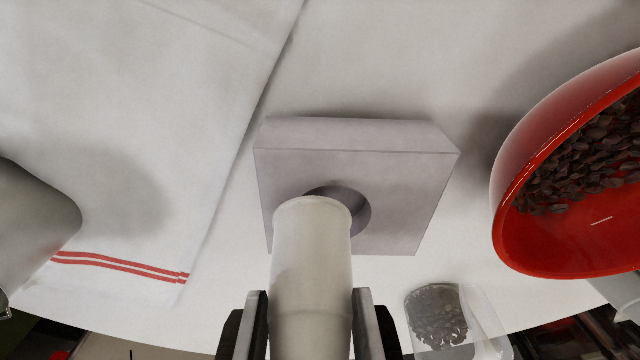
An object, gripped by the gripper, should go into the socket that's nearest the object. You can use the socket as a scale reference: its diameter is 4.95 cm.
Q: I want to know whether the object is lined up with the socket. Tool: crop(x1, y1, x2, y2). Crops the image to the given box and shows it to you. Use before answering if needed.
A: crop(140, 50, 450, 360)
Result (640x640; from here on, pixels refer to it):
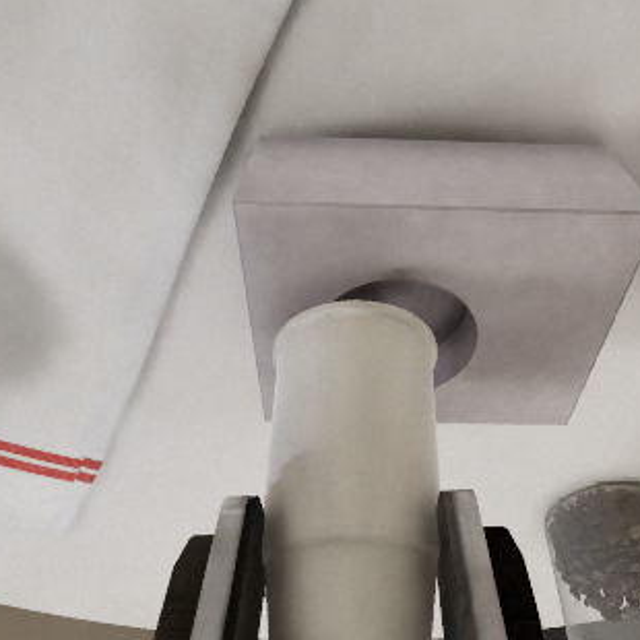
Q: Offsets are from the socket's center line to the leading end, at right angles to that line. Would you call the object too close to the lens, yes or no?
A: Yes
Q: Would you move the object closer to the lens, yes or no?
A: No
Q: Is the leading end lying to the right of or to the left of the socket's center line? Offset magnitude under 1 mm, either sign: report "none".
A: Left
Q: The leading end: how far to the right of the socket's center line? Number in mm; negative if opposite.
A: -12
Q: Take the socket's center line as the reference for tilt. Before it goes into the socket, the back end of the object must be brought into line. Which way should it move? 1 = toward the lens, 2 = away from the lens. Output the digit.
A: 1
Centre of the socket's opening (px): (395, 343)
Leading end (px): (355, 352)
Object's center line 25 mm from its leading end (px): (355, 437)
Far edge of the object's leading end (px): (358, 395)
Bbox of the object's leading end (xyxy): [273, 299, 436, 395]
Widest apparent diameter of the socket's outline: 164 px
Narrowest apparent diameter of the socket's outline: 117 px
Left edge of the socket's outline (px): (313, 345)
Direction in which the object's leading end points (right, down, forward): [-0.03, -0.71, 0.70]
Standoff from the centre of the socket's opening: 9 mm
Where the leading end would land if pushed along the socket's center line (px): (355, 330)
